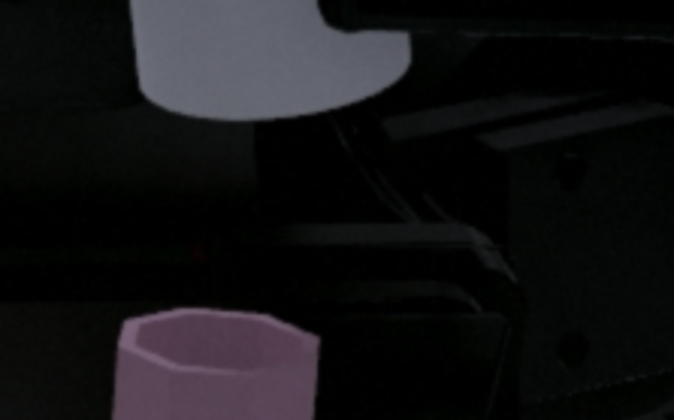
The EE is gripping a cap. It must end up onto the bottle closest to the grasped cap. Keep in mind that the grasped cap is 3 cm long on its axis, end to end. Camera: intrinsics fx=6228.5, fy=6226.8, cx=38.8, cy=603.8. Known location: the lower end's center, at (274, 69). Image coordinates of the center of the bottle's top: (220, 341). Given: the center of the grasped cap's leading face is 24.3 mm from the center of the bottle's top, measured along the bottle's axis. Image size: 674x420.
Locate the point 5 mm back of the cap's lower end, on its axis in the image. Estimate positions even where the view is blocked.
(269, 15)
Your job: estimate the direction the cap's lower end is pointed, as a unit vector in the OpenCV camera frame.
[0.11, 0.90, 0.42]
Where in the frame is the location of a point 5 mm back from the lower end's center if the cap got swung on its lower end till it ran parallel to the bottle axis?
(279, 13)
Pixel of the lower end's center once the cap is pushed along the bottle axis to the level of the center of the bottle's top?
(252, 334)
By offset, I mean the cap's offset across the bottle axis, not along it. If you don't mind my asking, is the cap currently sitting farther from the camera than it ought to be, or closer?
farther
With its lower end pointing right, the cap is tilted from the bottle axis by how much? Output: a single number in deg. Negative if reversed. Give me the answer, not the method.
+9.9
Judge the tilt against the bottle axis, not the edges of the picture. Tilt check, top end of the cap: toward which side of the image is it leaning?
Left
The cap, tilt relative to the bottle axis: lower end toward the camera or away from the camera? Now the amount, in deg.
4.6 deg away
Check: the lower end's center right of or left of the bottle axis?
Right
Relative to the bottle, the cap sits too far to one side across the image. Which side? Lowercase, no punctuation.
right
